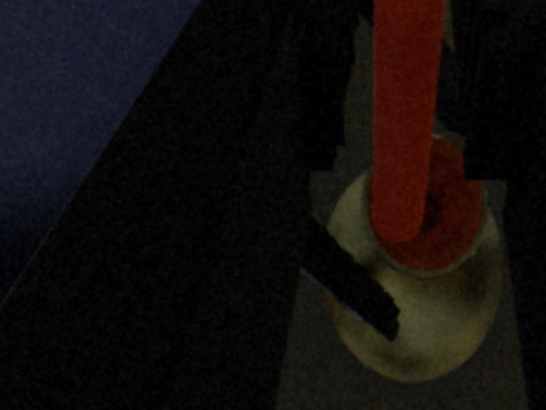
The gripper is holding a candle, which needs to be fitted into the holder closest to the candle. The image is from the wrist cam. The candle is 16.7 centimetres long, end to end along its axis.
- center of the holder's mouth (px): [424, 197]
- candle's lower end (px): [398, 215]
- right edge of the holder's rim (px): [480, 198]
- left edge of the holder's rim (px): [368, 197]
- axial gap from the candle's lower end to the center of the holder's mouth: 24 mm
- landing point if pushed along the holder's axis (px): [395, 241]
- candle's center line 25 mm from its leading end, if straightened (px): [401, 179]
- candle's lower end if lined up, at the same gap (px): [431, 167]
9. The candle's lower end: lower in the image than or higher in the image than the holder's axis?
lower
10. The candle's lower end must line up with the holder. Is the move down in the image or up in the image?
up
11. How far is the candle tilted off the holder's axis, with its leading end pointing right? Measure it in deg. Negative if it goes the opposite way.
0
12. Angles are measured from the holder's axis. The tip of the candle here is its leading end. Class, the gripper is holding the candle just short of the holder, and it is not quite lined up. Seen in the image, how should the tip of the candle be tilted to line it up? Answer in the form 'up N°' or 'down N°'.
up 11°
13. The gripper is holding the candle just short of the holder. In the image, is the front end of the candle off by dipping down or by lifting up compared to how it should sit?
down
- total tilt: 11°
